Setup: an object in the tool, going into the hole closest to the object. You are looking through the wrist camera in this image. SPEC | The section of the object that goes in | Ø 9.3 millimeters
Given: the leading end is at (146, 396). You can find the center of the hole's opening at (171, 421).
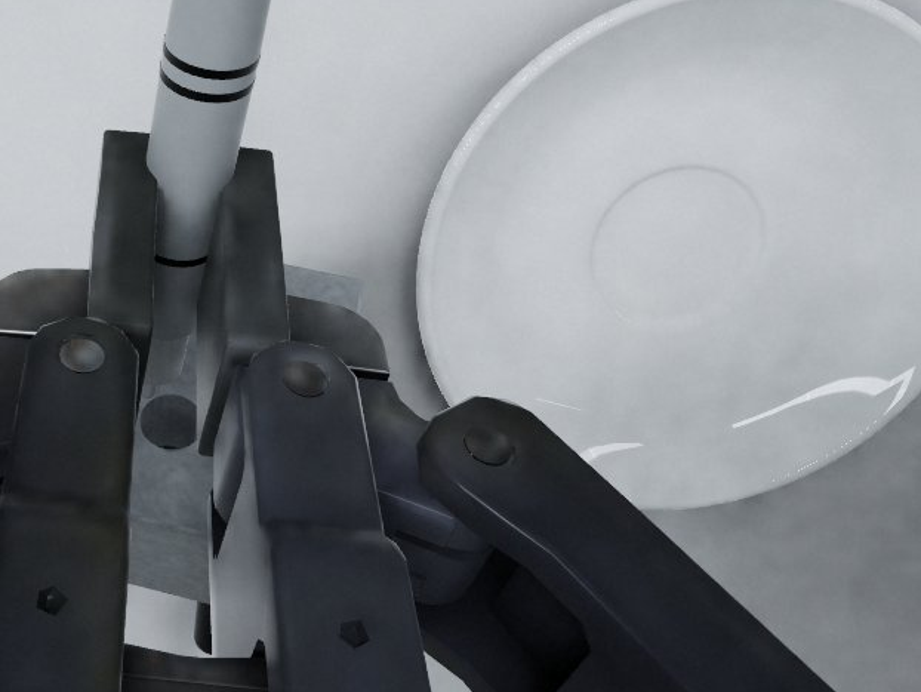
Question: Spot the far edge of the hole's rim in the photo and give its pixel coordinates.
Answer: (173, 394)
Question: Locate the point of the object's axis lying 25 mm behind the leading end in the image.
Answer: (166, 279)
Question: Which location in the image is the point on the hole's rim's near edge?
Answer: (169, 450)
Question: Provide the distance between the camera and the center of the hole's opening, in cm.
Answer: 17.6 cm
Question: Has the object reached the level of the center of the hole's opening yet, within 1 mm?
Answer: No
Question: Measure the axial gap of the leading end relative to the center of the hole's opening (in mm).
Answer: 6.2
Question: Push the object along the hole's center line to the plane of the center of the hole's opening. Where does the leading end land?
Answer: (144, 416)
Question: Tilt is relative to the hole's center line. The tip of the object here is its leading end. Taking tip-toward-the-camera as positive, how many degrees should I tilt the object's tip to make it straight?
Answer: -10 degrees
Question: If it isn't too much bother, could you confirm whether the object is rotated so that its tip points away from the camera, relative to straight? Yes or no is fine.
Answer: No
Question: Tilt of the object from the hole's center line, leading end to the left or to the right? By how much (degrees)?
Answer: 4° left
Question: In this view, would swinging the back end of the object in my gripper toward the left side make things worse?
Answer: No
